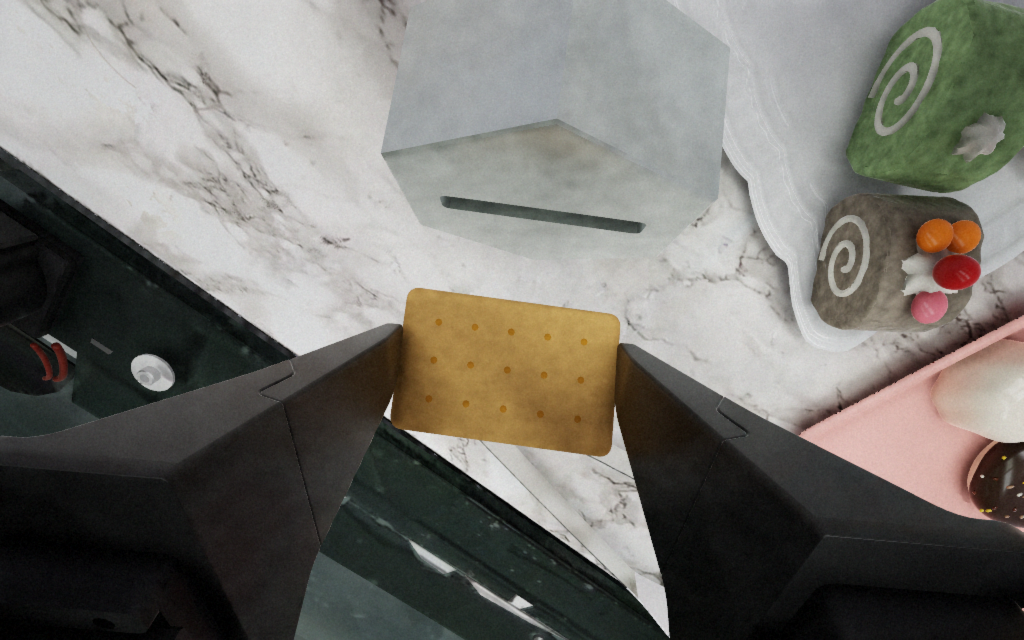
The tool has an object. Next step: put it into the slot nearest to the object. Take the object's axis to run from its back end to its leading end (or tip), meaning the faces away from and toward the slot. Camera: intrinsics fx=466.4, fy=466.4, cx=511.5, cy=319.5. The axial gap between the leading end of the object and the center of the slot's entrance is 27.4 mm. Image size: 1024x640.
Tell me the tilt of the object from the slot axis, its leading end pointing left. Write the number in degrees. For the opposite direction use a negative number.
+1
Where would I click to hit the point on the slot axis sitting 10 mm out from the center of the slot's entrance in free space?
(537, 247)
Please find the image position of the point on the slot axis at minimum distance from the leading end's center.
(528, 306)
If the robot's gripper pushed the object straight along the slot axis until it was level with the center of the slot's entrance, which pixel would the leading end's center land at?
(528, 207)
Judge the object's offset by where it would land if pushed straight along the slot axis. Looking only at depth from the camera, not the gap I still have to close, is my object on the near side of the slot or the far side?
It's on the near side.
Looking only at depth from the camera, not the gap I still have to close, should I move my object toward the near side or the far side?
Toward the far side.
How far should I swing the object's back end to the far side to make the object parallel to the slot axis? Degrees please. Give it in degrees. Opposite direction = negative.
-1
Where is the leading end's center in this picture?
(514, 301)
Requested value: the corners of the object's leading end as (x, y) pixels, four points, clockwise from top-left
(409, 285), (620, 313), (614, 317), (414, 290)
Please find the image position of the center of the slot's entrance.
(541, 215)
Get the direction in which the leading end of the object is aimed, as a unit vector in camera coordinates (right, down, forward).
[0.13, -0.98, 0.13]
